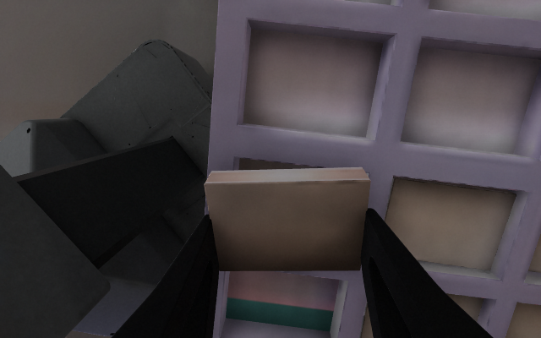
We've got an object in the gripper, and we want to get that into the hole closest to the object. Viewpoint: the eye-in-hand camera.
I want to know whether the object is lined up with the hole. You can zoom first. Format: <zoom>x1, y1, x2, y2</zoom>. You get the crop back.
<zoom>110, 68, 380, 338</zoom>
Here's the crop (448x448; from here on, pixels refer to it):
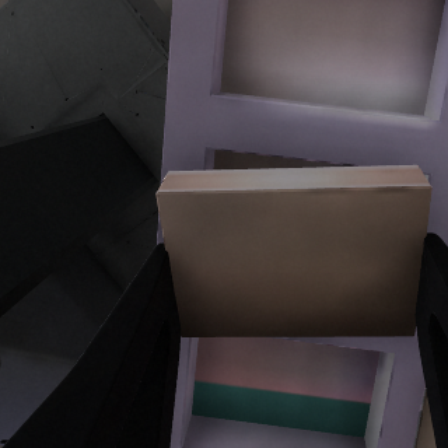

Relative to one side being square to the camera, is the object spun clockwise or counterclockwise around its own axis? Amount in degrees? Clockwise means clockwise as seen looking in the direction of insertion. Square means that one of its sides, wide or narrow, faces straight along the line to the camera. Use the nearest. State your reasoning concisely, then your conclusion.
Across its leading end, its midline runs from (178, 244) to (411, 240)
Square to the camera, that would run from (178, 243) to (411, 241)
So it's rolled about 1° counterclockwise
So: counterclockwise, 1 degree

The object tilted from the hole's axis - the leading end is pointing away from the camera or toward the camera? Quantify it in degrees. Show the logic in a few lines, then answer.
If it were straight, the object would be seen about 21° from end-on
It's seen about 34° from end-on
Its back end leans 34 - 21 = 13° away from the camera, so its leading end points toward the camera
So: toward, 13 degrees

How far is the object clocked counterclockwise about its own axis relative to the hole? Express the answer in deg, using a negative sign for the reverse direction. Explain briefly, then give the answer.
Across its leading end, its midline runs from (178, 244) to (411, 240)
Matched to the hole, that would run from (177, 229) to (408, 255)
So it's rolled about 9° counterclockwise
So: 9

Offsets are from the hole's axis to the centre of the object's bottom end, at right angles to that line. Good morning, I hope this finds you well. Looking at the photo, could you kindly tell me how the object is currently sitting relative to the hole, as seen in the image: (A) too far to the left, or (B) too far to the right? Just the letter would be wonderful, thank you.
A

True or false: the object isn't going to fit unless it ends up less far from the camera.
False
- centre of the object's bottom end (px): (293, 242)
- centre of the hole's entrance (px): (307, 238)
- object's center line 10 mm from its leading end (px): (293, 270)
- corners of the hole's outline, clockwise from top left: (206, 147), (431, 174), (402, 322), (193, 296)
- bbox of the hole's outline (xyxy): [193, 147, 431, 322]
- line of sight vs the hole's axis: 21 degrees
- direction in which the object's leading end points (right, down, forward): [0.04, -0.43, 0.90]
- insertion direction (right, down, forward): [0.05, -0.21, 0.98]
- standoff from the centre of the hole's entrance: 15.7 mm
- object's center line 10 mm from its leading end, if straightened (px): (293, 260)
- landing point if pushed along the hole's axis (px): (292, 220)
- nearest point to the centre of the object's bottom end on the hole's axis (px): (310, 263)
